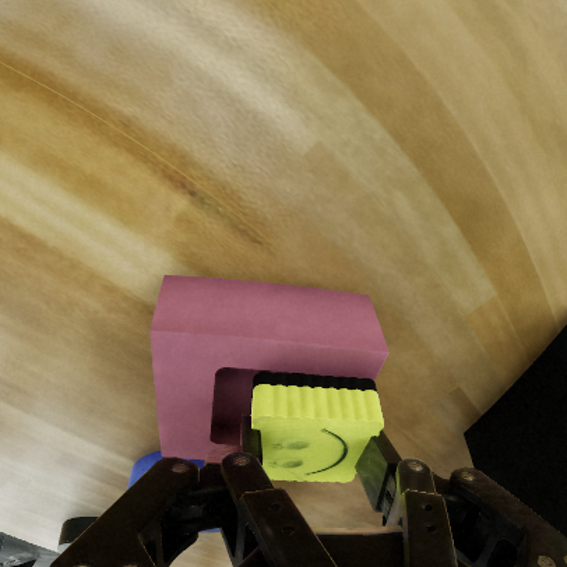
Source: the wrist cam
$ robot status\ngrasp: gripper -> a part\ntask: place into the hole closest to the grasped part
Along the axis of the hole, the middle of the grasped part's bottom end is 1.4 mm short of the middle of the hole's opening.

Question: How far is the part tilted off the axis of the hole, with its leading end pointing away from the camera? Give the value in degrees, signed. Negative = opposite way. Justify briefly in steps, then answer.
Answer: If it were straight, the part would be seen about 53° from end-on
It's seen about 54° from end-on
Its rear end leans 54 - 53 = 1° further from the camera, so its leading end points nearer to the camera
Answer: -1

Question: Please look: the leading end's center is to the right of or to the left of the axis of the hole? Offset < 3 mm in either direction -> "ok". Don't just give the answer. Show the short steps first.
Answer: Leading end at (307, 412), hole at (274, 414)
Gap along the axis ≈ 1.4 mm
Pushed straight in, it lands at (306, 409)
Its miss has a component of 32.4 px to the right
Scale that way ≈ 2.24 px/mm
Offset = 32.4 / 2.24 = 14.5 mm
Answer: Right

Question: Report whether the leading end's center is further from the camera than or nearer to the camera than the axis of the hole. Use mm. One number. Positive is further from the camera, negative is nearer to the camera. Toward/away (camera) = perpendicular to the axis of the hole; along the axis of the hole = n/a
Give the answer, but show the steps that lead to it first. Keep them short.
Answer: Leading end at (307, 412), hole at (274, 414)
Gap along the axis ≈ 1.4 mm
Pushed straight in, it lands at (306, 409)
Its miss has a component of 1.9 px nearer to the camera
Scale that way ≈ 1.35 px/mm
Offset = 1.9 / 1.35 = 1.4 mm
Answer: -1.4

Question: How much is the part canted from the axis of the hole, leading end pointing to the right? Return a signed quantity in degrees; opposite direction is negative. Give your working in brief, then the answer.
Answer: Leading end at (307, 412)
20 mm back along its center line: (309, 451)
If it were straight, that would be at (310, 451)
The difference has a component of 1.2 px to the left
At about 2.41 px/mm, that's 1.2 / 2.41 = 0.5 mm
Its rear end leans asin(0.5 / 20) = 1° that way, so its leading end points to the right
Answer: 1

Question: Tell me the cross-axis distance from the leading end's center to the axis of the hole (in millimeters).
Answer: 14.6 mm
